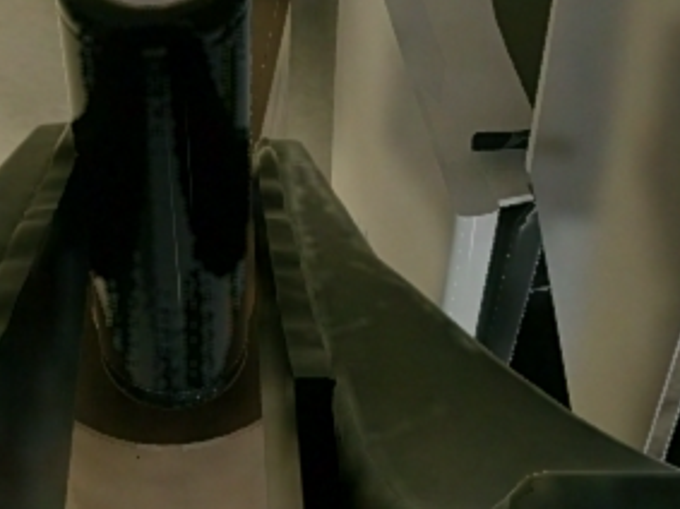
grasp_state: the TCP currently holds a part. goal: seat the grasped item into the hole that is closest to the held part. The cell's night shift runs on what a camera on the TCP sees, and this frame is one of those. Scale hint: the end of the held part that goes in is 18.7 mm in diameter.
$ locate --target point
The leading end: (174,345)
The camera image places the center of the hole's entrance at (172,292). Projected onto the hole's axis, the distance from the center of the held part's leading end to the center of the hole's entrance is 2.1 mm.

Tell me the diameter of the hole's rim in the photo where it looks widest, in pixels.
164 px
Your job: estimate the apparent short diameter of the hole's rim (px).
144 px
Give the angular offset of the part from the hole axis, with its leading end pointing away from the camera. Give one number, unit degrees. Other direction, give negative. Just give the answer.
-1
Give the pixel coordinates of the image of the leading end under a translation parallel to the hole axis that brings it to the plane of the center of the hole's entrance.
(175,354)
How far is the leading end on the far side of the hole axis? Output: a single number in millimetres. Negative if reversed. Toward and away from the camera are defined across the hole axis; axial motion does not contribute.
-9
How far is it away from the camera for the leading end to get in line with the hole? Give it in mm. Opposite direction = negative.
+9
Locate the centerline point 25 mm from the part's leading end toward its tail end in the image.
(167,222)
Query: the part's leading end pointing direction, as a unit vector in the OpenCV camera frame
[0.01, 0.76, 0.65]
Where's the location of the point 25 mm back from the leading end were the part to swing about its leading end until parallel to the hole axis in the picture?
(164,227)
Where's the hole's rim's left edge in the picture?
(89,300)
